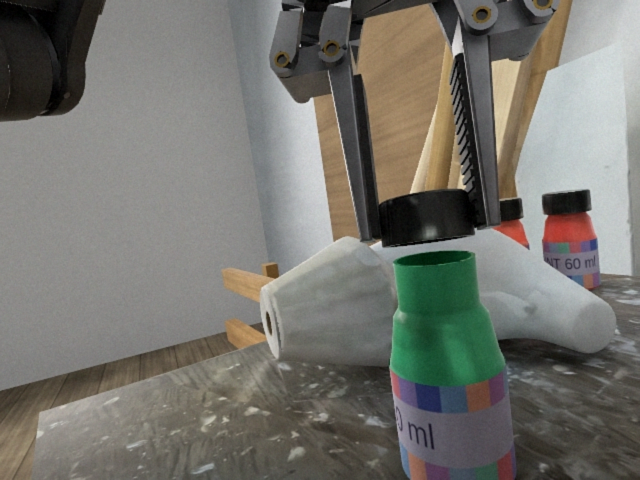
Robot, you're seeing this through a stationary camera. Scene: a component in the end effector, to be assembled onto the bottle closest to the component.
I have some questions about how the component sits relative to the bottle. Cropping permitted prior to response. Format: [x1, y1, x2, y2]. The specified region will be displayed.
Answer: [360, 140, 510, 290]
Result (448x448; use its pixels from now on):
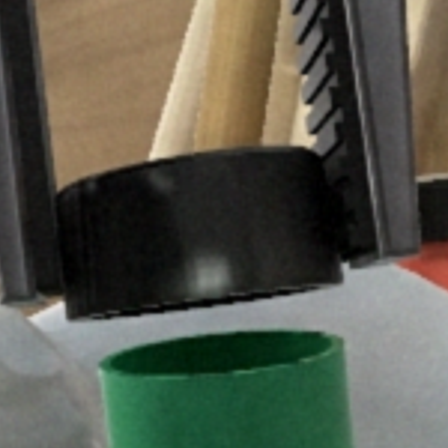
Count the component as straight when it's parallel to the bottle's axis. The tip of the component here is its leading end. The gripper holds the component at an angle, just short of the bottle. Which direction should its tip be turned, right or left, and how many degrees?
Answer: Left, 2 degrees
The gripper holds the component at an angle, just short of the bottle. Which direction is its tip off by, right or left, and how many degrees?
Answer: Right, 2 degrees
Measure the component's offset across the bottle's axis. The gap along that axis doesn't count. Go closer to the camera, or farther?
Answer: Closer.
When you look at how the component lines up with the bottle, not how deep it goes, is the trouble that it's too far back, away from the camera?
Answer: Yes
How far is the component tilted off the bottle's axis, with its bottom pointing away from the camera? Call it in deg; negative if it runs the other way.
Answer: -10
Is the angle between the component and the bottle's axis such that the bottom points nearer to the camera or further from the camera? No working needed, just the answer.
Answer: nearer
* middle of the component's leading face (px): [201, 303]
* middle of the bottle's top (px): [218, 352]
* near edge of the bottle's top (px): [221, 375]
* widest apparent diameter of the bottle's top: 248 px
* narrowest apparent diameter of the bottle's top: 43 px
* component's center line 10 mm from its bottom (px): [190, 229]
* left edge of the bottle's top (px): [97, 363]
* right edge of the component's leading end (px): [344, 284]
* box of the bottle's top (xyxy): [98, 329, 344, 378]
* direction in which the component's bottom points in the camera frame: [0.12, 0.99, -0.08]
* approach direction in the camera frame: [0.14, 0.98, 0.10]
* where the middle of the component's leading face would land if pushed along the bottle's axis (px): [204, 330]
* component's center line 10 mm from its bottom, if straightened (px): [192, 228]
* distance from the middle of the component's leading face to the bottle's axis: 16.6 mm
